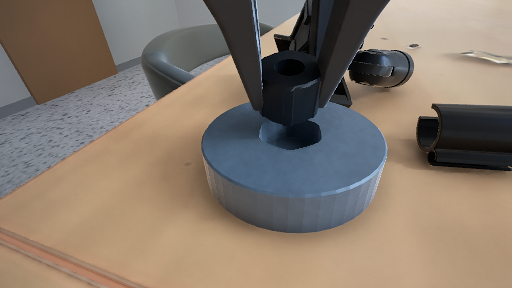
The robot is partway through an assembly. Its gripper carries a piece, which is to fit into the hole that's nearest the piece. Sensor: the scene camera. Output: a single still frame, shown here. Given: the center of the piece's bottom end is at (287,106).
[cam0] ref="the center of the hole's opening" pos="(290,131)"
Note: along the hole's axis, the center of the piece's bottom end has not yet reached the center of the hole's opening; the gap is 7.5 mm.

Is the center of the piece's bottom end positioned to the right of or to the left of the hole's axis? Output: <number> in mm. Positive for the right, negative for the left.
-1.1
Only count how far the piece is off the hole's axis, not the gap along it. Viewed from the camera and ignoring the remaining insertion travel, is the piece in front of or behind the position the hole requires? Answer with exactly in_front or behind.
behind
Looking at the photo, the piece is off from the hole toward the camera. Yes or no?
No
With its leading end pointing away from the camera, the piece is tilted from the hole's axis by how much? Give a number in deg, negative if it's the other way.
16
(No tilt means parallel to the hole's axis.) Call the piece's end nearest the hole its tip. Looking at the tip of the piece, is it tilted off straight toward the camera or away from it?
Away
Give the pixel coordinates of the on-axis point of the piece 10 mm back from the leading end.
(288,82)
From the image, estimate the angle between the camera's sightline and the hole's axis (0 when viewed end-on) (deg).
59
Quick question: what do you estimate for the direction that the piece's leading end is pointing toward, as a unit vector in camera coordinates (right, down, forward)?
[0.07, 0.65, 0.76]
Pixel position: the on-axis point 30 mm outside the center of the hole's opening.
(293,42)
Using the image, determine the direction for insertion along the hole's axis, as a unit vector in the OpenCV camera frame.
[0.04, 0.83, 0.55]
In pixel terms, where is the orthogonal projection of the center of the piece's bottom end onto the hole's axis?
(290,112)
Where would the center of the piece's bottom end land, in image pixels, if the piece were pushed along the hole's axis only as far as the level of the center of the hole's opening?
(287,125)
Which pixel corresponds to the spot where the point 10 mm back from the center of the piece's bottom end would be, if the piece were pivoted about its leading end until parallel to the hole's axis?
(288,79)
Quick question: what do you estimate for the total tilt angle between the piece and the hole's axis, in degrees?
16
